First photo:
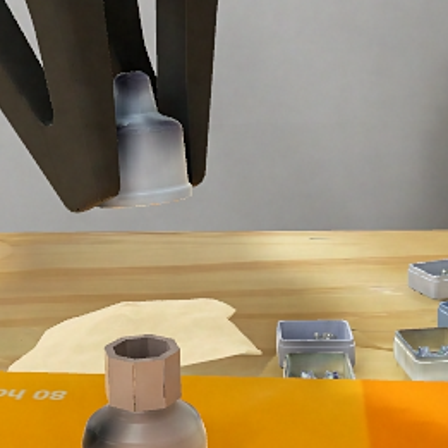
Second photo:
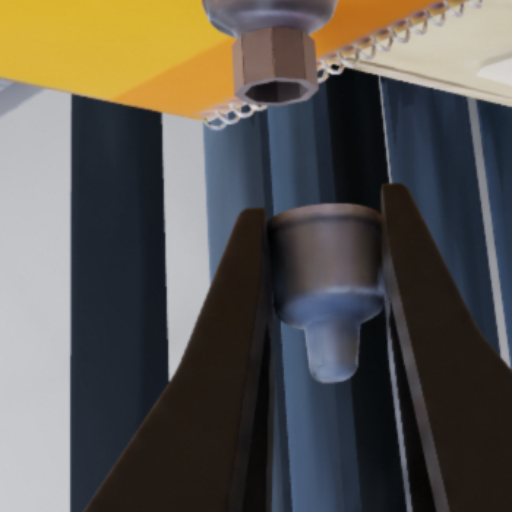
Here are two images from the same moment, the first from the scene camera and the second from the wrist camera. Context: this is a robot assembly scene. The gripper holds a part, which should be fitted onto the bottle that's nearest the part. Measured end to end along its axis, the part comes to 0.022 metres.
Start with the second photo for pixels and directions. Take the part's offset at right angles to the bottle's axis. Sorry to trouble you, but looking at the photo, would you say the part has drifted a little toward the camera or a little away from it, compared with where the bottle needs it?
toward
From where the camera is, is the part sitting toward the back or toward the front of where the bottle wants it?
front
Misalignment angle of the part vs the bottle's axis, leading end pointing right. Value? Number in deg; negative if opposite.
1
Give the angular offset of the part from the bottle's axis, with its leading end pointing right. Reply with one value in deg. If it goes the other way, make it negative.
1
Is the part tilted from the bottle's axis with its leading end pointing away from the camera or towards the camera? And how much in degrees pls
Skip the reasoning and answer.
away, 7 degrees
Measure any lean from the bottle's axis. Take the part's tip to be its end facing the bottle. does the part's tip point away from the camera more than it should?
yes
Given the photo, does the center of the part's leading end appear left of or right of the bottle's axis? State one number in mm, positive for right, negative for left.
5.5
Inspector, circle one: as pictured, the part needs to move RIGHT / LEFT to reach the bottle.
Left
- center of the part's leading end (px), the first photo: (143, 200)
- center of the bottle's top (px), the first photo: (141, 347)
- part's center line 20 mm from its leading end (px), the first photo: (131, 84)
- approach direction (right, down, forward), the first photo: [0.03, 0.99, 0.13]
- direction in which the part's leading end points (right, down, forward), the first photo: [0.11, 0.99, 0.03]
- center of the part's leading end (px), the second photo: (323, 224)
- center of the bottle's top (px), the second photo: (276, 92)
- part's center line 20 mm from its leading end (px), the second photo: (333, 363)
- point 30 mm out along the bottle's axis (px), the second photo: (289, 285)
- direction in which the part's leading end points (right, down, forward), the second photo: [-0.13, -0.88, 0.46]
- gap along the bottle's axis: 23.0 mm
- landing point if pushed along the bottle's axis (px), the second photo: (311, 74)
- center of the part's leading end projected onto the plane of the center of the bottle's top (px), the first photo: (148, 329)
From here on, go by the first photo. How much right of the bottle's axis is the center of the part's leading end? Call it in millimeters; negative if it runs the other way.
1.2
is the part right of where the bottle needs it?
yes
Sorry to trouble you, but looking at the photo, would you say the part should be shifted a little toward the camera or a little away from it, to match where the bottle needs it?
toward
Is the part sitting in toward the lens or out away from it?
out
